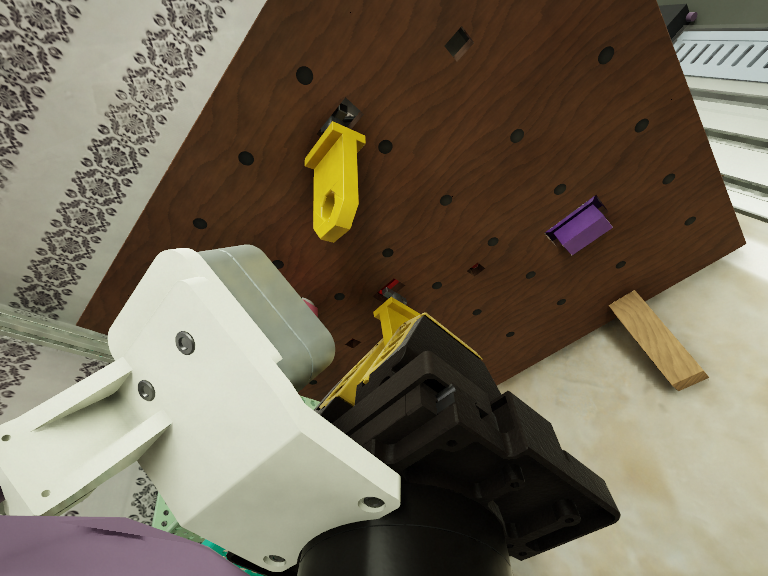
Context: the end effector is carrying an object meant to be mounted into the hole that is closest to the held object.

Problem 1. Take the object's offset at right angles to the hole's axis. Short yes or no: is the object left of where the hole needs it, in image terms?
No
